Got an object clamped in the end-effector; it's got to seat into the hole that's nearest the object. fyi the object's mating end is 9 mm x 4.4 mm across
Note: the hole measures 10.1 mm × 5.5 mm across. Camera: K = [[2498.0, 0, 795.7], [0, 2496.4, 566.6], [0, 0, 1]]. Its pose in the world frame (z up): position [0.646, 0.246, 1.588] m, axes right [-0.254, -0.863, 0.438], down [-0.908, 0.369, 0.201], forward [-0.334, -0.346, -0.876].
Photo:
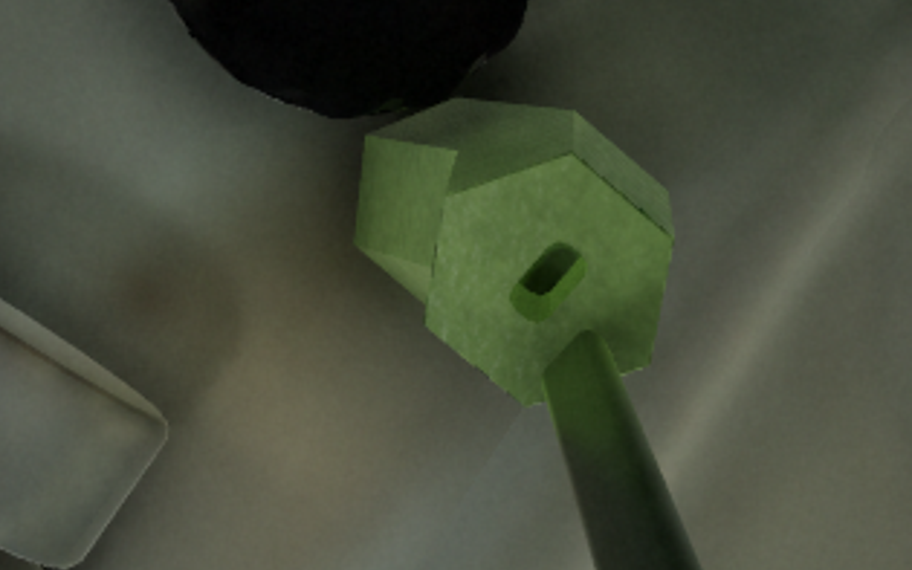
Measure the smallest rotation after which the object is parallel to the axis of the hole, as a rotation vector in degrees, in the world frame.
[-5, 0, 0]
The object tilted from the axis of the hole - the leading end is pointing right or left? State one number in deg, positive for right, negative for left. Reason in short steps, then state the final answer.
Leading end at (573, 361)
50 mm back along its center line: (614, 476)
If it were straight, that would be at (568, 487)
The difference has a component of 46.5 px right
At about 10.19 px/mm, that's 46.5 / 10.19 = 4.6 mm
Its rear end leans asin(4.6 / 50) = 5° that way, so its leading end points left
Final answer: -5
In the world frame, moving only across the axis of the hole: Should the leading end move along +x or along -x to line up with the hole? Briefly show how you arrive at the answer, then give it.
Move right ≈ -2.7 mm, along [-0.25, -0.89, 0.37]
Move toward the bottom of the picture ≈ -8.8 mm, along [-0.97, 0.23, -0.10]
x: -2.7 × -0.25 + -8.8 × -0.97 = 9.2 mm
Final answer: +x
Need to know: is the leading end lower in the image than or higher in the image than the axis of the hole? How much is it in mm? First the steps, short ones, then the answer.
Leading end at (573, 361), hole at (548, 282)
Gap along the axis ≈ 3.2 mm
Pushed straight in, it lands at (573, 354)
Its miss has a component of 72.6 px toward the bottom of the picture
Scale that way ≈ 8.29 px/mm
Offset = 72.6 / 8.29 = 8.8 mm
Final answer: Lower, 8.8 mm
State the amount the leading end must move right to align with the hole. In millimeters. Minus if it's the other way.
-2.7
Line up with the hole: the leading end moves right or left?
Left
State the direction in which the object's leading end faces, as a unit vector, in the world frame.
[0.00, -0.30, -0.96]
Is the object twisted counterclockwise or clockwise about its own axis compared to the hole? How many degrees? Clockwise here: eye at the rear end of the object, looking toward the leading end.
Clockwise, 2 degrees
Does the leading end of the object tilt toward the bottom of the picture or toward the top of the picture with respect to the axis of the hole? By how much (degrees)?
Down, 1 degree
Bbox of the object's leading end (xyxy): [540, 326, 607, 396]
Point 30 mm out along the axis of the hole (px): (542, 344)
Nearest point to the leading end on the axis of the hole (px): (547, 288)
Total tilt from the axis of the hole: 5 degrees
